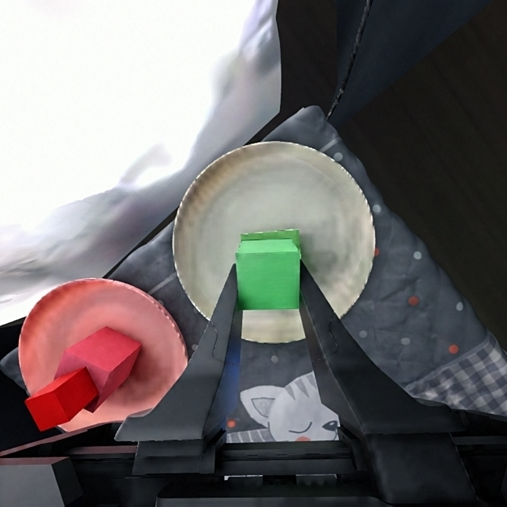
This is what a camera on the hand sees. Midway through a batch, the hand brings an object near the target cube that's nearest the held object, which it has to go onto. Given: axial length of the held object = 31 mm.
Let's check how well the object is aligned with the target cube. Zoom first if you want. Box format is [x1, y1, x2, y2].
[190, 170, 340, 320]
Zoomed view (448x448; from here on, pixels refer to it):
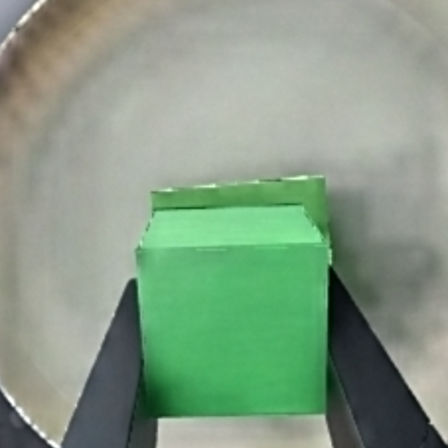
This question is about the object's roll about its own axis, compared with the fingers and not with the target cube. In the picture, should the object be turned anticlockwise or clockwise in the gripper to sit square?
anticlockwise
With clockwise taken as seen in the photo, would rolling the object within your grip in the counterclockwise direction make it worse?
No
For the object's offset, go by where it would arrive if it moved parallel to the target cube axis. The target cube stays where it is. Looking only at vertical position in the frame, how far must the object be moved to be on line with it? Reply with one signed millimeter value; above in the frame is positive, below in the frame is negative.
-5 mm
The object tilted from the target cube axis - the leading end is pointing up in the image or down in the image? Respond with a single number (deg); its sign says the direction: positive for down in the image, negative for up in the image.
-10
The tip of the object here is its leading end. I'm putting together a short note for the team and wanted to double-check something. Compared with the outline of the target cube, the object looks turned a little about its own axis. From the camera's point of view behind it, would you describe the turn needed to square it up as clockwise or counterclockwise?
Counterclockwise
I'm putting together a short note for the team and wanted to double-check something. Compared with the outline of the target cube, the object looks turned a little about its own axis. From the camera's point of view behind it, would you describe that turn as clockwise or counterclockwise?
Clockwise
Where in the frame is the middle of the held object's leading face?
(229, 275)
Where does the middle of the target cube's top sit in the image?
(244, 271)
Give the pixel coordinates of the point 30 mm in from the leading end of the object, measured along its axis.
(234, 332)
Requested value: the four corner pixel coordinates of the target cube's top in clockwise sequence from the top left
(149, 191), (326, 176), (337, 349), (166, 361)
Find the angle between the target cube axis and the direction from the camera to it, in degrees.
9°
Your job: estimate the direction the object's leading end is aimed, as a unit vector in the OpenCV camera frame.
[0.03, -0.27, 0.96]
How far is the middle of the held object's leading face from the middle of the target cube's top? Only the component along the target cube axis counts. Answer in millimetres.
Can't tell exactly from nearly end-on: roughly 29 to 47 mm. A look from the side would settle it.
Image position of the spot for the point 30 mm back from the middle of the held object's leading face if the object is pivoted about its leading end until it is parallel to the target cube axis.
(229, 303)
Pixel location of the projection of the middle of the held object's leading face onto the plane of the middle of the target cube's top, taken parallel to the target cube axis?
(228, 253)
